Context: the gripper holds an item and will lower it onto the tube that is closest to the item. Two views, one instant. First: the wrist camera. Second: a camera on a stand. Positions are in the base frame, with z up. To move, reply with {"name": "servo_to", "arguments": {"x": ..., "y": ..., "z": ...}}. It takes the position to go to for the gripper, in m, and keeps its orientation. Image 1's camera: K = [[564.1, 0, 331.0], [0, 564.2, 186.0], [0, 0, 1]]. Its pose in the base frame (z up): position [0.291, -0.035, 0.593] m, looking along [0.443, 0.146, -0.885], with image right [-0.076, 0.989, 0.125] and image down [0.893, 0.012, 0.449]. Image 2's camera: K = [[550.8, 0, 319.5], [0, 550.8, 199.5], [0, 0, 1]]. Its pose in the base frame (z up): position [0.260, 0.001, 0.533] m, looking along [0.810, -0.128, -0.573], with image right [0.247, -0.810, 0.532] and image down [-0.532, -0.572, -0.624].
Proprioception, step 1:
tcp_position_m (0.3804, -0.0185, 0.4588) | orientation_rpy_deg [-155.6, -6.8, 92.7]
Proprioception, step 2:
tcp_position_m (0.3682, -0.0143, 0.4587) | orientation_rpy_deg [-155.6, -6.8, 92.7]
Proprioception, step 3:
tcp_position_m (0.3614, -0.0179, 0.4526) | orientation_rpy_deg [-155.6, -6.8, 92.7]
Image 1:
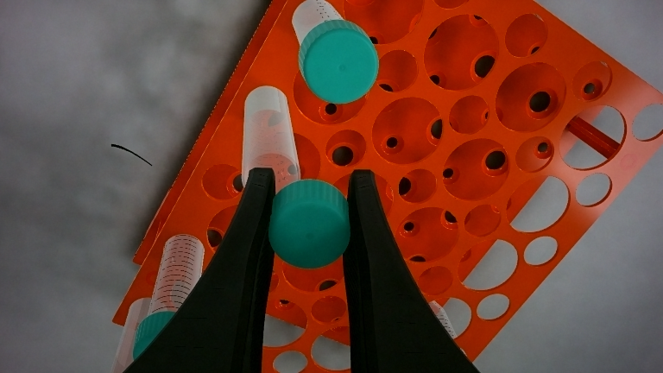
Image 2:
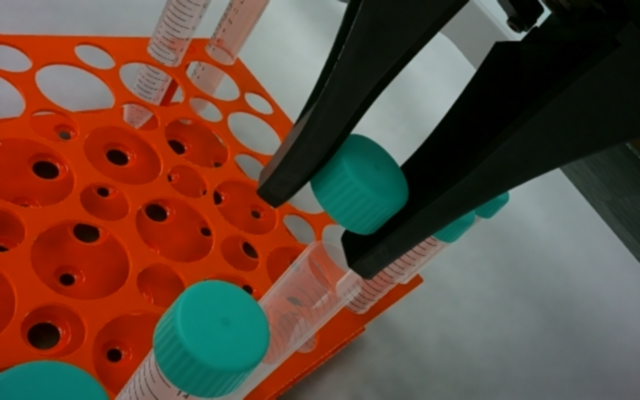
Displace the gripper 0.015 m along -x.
{"name": "servo_to", "arguments": {"x": 0.3464, "y": -0.0179, "z": 0.4526}}
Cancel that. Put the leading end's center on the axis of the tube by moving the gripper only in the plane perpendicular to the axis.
{"name": "servo_to", "arguments": {"x": 0.3593, "y": -0.0274, "z": 0.4526}}
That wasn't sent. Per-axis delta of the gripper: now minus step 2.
(-0.0068, -0.0036, -0.0061)
